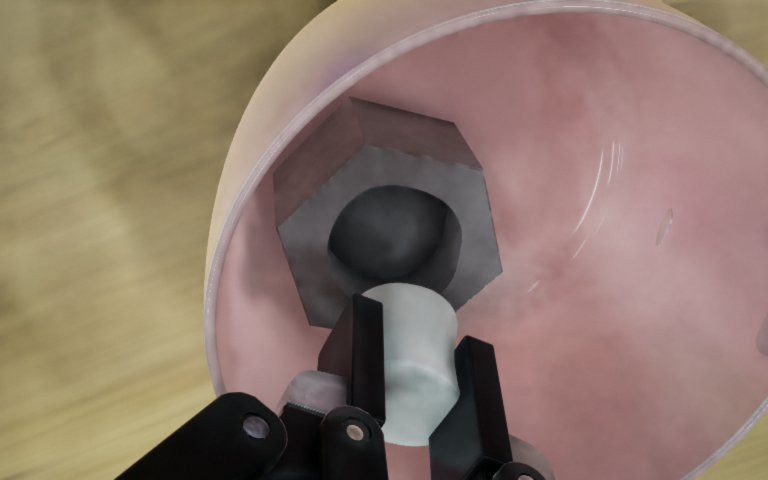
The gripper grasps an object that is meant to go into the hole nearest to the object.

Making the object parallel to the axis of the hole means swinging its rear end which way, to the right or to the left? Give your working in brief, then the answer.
Leading end at (399, 321)
20 mm back along its center line: (398, 381)
If it were straight, that would be at (413, 369)
The difference has a component of 17.9 px to the left
At about 4.35 px/mm, that's 17.9 / 4.35 = 4.1 mm
Its rear end leans asin(4.1 / 20) = 12° that way, so its leading end points to the right
Final answer: right
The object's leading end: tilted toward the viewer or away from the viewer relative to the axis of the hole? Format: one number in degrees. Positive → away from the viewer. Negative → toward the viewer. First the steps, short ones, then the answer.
Leading end at (399, 321)
20 mm back along its center line: (398, 381)
If it were straight, that would be at (413, 369)
The difference has a component of 9.0 px away from the viewer
At about 3.45 px/mm, that's 9.0 / 3.45 = 2.6 mm
Its rear end leans asin(2.6 / 20) = 7° that way, so its leading end points toward the viewer
Final answer: -7
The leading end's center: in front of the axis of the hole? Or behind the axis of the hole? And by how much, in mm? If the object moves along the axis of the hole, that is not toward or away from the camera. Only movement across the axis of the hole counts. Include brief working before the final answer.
Leading end at (399, 321), hole at (393, 250)
Gap along the axis ≈ 6.4 mm
Pushed straight in, it lands at (395, 307)
Its miss has a component of 54.9 px away from the viewer
Scale that way ≈ 3.37 px/mm
Offset = 54.9 / 3.37 = 16.3 mm
Final answer: 16.3 mm behind
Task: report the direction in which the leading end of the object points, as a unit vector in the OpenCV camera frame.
[0.03, -0.62, 0.78]
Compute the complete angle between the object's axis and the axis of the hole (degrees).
14
